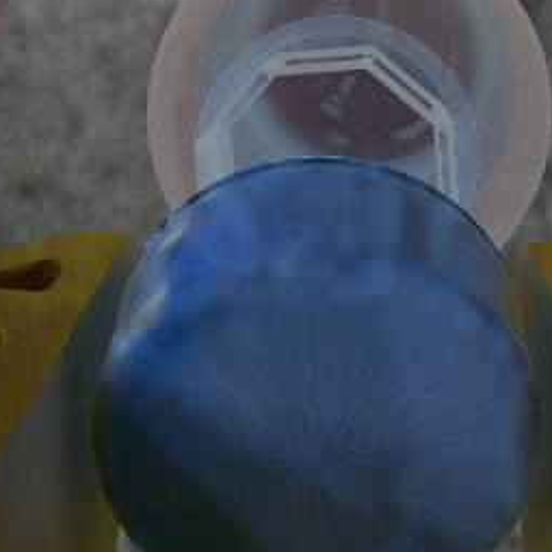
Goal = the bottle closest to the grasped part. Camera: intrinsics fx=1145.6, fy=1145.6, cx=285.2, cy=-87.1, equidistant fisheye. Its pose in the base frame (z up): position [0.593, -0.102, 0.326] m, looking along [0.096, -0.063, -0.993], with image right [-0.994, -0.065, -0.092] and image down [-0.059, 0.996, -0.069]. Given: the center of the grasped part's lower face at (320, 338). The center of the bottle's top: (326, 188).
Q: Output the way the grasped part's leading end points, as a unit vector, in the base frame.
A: [0.06, -0.17, -0.98]
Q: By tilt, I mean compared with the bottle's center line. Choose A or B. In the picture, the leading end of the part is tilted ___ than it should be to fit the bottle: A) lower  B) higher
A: B
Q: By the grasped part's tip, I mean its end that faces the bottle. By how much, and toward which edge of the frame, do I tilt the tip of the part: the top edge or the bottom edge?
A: 10° toward the bottom edge
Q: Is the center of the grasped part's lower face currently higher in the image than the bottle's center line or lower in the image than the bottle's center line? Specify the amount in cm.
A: lower, 0.9 cm
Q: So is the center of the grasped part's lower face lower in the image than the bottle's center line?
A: yes
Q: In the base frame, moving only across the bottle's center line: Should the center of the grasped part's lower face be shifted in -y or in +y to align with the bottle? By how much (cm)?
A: -y, 0.9 cm
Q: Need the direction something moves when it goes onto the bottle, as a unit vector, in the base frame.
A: [0.00, 0.00, -1.00]
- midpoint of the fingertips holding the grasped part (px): (321, 284)
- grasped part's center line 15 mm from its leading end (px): (316, 433)
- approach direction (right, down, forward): [0.09, 0.07, 0.99]
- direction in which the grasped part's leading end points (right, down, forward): [0.04, -0.10, 0.99]
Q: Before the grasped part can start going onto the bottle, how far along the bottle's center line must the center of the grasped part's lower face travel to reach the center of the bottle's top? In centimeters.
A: Can't tell exactly when looking along the axis: probably 1 to 2.2 cm. A side view would help.
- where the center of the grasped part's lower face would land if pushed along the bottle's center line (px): (331, 283)
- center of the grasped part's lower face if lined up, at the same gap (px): (313, 226)
